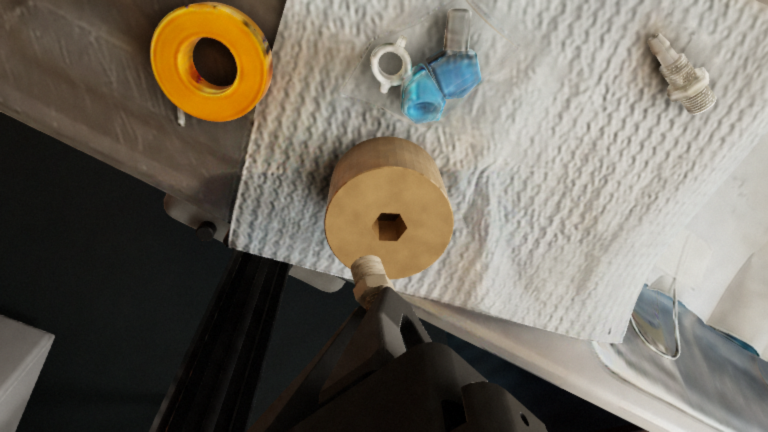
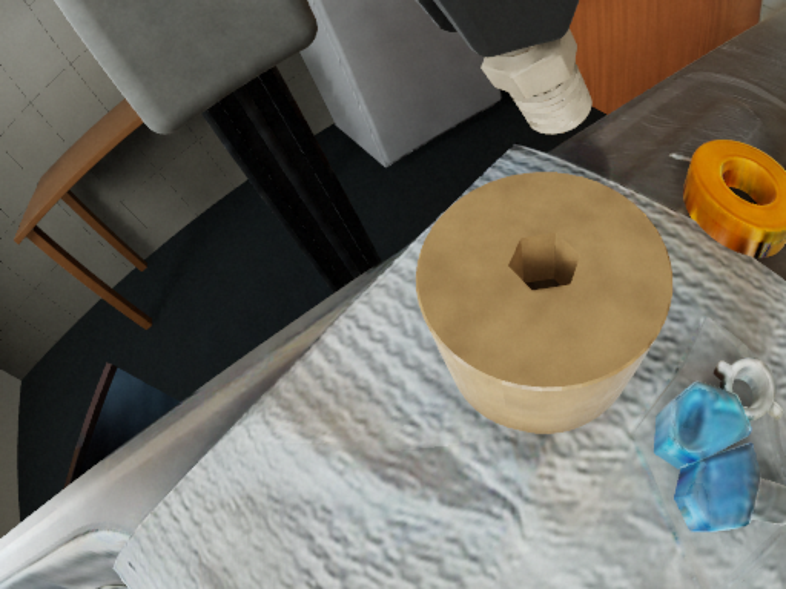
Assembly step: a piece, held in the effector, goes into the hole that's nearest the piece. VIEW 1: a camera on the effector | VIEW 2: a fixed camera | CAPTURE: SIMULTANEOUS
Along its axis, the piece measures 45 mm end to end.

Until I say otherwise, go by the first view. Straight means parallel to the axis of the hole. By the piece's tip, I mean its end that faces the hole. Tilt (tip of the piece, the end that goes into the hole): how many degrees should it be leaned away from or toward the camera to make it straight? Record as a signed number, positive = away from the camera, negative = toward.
17°

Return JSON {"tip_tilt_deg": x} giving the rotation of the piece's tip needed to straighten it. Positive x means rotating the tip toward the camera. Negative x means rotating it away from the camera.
{"tip_tilt_deg": -17}

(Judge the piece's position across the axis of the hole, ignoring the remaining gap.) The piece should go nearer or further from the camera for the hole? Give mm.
Further, 2 mm.

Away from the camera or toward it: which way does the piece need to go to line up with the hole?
away

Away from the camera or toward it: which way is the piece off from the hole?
toward

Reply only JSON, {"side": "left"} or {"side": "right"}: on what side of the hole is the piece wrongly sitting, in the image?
{"side": "left"}

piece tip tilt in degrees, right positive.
-14
